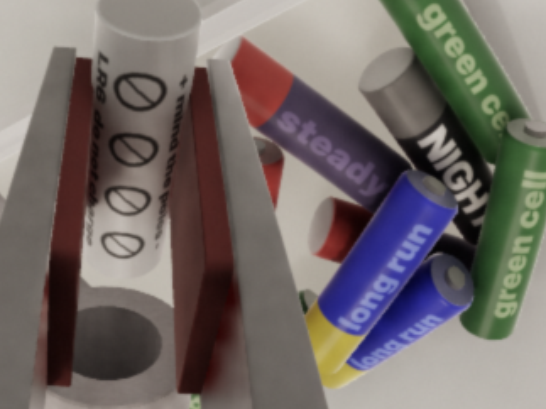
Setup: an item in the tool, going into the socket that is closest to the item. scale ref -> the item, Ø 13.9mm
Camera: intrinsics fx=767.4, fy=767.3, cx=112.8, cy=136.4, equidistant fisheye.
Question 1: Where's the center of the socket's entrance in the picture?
(107, 341)
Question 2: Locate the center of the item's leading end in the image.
(121, 254)
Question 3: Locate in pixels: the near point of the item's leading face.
(119, 284)
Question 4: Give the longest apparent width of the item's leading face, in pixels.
74
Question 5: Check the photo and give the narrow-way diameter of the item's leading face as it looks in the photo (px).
57
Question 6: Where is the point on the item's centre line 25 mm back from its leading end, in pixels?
(133, 149)
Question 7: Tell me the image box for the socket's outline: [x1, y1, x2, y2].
[52, 306, 162, 380]
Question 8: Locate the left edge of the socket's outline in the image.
(52, 338)
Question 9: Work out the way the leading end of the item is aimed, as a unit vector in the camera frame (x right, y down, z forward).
[-0.07, 0.74, 0.67]
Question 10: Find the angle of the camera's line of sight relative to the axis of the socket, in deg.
47
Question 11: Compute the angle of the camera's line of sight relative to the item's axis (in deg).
39
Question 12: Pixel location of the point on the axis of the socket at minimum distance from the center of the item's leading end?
(109, 269)
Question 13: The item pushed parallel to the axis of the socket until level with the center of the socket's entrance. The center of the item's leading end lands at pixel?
(117, 325)
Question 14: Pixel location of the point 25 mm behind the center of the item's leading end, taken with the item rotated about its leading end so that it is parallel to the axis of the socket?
(127, 125)
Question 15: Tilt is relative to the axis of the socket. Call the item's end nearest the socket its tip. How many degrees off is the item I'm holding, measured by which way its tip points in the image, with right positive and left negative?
-2°
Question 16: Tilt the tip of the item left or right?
Right
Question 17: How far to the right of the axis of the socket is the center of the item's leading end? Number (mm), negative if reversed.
+2
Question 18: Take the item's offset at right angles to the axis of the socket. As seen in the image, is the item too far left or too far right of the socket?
Too far right
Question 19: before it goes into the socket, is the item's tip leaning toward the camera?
no
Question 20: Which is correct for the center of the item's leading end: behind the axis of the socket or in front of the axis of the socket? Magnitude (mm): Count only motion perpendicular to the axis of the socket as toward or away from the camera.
4 mm behind
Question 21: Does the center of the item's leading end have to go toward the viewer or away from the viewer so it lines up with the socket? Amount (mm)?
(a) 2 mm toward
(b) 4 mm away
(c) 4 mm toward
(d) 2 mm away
c
